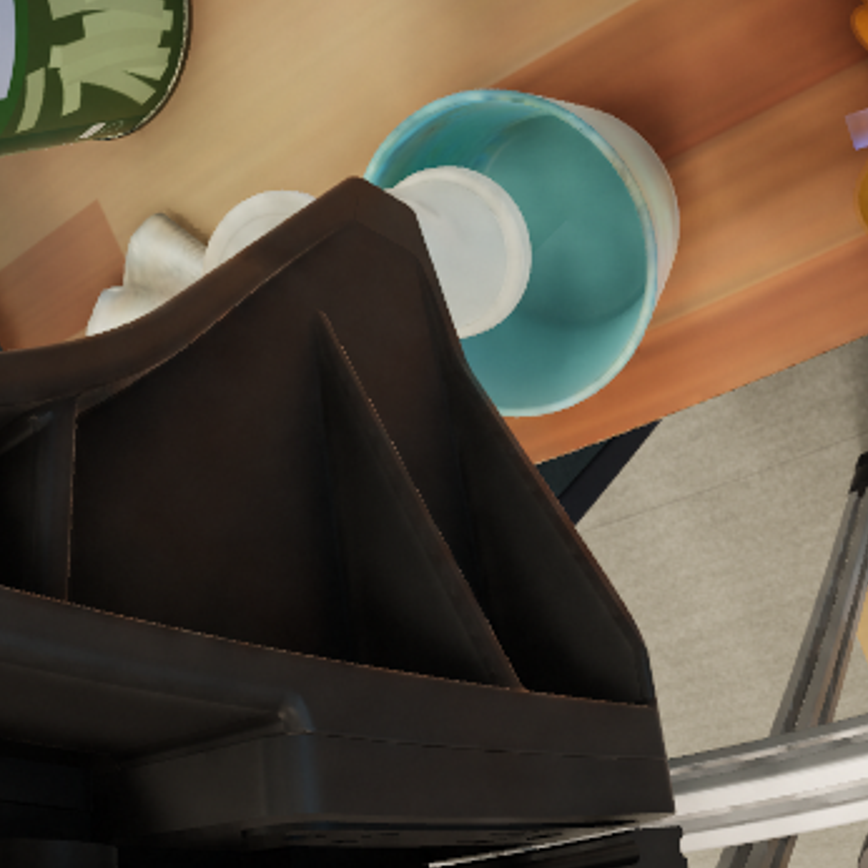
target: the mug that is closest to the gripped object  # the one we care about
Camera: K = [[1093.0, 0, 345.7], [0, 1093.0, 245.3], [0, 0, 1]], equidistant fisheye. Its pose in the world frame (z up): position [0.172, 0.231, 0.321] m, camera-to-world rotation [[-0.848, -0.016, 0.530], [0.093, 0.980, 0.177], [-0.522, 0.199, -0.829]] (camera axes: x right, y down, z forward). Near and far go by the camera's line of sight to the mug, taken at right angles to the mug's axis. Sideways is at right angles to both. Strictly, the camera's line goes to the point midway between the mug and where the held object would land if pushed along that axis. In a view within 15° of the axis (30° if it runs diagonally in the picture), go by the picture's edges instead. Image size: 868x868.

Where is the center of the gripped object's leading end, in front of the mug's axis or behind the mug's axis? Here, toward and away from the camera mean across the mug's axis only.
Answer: behind
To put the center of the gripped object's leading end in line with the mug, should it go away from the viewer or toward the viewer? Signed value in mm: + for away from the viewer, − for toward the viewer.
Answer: -4.5
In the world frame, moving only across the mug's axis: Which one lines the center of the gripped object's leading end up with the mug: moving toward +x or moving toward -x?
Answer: -x
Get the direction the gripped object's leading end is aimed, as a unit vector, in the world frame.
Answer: [-0.02, 0.07, -1.00]
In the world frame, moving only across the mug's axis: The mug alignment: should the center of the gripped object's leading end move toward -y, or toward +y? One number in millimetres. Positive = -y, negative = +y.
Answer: -1.9
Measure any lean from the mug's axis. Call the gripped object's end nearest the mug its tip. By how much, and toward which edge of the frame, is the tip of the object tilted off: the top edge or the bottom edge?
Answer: 4° toward the bottom edge
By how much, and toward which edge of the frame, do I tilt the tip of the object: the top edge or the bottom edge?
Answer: 4° toward the top edge
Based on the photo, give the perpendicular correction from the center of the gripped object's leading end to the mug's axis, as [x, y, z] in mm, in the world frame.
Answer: [-5.8, 1.9, 0.0]
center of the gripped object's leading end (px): x=455, y=250
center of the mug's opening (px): x=493, y=258
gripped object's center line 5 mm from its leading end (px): x=441, y=254
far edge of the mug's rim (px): x=375, y=315
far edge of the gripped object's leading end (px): x=390, y=282
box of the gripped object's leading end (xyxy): [382, 166, 532, 333]
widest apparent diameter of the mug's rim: 315 px
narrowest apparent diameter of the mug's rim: 279 px
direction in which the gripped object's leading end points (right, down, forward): [0.54, -0.13, 0.83]
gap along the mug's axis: 3.2 mm
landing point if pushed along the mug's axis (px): x=463, y=247
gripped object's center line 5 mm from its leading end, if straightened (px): x=442, y=256
